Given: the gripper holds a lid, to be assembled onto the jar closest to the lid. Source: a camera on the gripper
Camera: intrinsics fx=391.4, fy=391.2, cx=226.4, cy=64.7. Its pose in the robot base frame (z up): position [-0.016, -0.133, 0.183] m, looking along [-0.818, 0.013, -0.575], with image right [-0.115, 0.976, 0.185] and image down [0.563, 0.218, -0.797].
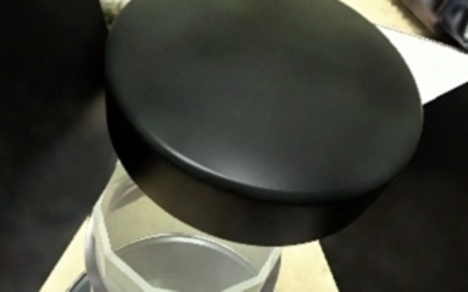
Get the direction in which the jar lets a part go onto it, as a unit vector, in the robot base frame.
[0.00, 0.00, -1.00]
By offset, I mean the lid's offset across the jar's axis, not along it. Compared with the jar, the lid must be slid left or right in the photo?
Left
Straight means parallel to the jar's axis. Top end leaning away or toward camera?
toward
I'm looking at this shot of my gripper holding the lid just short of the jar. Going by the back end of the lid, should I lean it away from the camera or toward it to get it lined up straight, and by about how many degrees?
Away from the camera, 8°
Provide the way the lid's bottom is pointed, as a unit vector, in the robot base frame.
[-0.14, -0.02, -0.99]
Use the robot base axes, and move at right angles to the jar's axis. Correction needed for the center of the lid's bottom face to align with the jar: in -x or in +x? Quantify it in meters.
-x, 0.001 m
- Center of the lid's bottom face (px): x=251, y=104
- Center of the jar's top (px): x=195, y=199
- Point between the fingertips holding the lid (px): x=215, y=156
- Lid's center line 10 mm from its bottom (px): x=264, y=65
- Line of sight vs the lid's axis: 43 degrees
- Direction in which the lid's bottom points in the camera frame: [-0.18, 0.71, 0.68]
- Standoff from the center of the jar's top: 0.032 m
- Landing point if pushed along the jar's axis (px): x=220, y=208
